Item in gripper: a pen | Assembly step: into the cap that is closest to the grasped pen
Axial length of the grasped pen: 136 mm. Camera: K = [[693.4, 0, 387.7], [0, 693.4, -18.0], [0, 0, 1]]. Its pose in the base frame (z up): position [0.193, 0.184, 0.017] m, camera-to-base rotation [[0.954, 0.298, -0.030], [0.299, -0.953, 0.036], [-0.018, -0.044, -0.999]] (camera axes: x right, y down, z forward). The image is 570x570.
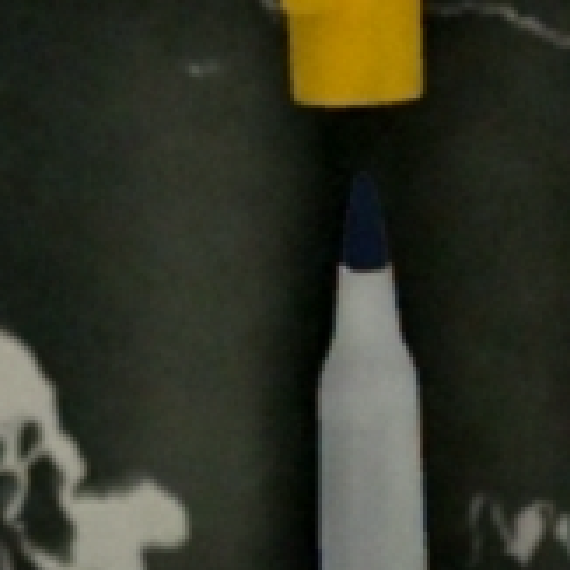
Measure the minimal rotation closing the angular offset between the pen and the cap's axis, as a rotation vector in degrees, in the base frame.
[1, 0, 1]
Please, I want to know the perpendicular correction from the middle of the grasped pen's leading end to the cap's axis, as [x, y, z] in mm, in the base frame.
[-0.2, -0.1, -0.4]
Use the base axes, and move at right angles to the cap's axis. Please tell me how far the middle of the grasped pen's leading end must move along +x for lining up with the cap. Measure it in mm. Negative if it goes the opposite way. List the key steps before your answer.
Move right ≈ -0.2 mm, along [0.94, 0.34, -0.07]
Move farther from the camera ≈ 0.4 mm, along [-0.06, -0.02, -1.00]
x: -0.2 × 0.94 + 0.4 × -0.06 = -0.2 mm
Final answer: -0.2
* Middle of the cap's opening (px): (357, 96)
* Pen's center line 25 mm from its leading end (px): (371, 483)
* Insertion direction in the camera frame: [-0.04, -1.00, 0.04]
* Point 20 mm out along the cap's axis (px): (367, 337)
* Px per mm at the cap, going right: 11.8
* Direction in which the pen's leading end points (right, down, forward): [-0.03, -1.00, 0.05]
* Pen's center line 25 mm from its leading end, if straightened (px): (375, 480)
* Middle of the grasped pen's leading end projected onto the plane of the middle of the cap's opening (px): (359, 97)
